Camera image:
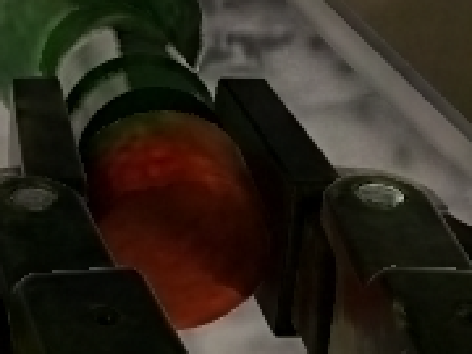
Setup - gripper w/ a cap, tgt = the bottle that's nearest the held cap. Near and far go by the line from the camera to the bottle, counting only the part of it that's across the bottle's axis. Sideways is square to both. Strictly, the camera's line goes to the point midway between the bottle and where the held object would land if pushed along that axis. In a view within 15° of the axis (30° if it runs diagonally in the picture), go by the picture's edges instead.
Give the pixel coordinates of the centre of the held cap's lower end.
(153, 189)
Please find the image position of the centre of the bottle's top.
(152, 160)
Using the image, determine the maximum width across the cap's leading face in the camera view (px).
188 px
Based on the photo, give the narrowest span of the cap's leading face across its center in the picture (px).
151 px
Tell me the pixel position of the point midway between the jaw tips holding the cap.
(133, 137)
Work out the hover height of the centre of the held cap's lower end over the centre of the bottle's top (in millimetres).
9.4 mm
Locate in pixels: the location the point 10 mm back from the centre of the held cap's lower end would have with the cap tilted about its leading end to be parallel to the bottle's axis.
(166, 216)
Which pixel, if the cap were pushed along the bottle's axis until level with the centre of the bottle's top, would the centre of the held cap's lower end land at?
(142, 166)
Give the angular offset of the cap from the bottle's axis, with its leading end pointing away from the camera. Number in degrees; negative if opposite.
-14
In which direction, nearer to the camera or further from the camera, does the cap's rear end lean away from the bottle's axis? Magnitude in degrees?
Further, 14 degrees
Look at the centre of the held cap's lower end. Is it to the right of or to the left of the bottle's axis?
Left
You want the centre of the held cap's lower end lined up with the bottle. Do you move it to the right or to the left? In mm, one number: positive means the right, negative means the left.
1.7
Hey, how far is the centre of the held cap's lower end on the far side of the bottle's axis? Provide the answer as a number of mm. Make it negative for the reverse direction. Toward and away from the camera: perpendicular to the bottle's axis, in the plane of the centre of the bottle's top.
0.1
